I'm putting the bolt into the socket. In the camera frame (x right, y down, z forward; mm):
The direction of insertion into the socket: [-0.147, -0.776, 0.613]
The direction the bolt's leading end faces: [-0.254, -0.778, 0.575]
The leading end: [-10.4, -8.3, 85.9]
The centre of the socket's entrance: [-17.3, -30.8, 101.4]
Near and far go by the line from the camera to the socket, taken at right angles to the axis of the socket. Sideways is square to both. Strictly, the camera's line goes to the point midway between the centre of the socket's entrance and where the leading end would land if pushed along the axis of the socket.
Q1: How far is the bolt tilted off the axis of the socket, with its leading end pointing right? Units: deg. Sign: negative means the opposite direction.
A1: -6

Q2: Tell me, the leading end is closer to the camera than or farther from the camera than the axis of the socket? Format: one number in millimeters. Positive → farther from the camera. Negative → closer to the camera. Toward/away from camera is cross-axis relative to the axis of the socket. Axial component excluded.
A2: 1.6

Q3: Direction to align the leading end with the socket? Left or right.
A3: left

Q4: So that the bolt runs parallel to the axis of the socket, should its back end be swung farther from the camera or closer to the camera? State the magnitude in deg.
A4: 1° closer
